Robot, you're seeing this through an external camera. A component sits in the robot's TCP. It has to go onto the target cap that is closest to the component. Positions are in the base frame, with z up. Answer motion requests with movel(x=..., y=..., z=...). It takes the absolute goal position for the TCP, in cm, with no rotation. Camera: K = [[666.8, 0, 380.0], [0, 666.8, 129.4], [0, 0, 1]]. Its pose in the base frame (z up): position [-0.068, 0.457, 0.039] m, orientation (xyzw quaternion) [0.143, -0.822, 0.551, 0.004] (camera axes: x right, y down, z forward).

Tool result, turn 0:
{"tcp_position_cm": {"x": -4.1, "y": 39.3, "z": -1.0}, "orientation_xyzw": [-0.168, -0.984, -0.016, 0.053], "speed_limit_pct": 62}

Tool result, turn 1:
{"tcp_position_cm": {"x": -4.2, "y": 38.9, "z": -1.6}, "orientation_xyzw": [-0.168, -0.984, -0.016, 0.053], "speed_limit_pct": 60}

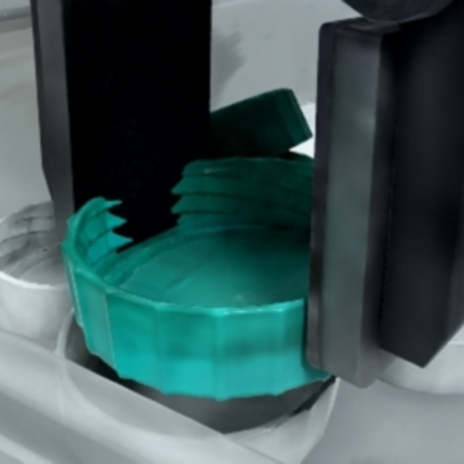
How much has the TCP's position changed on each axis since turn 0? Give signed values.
{"x": -0.1, "y": -0.4, "z": -0.6}

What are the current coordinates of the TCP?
{"x": -4.2, "y": 38.9, "z": -1.6}
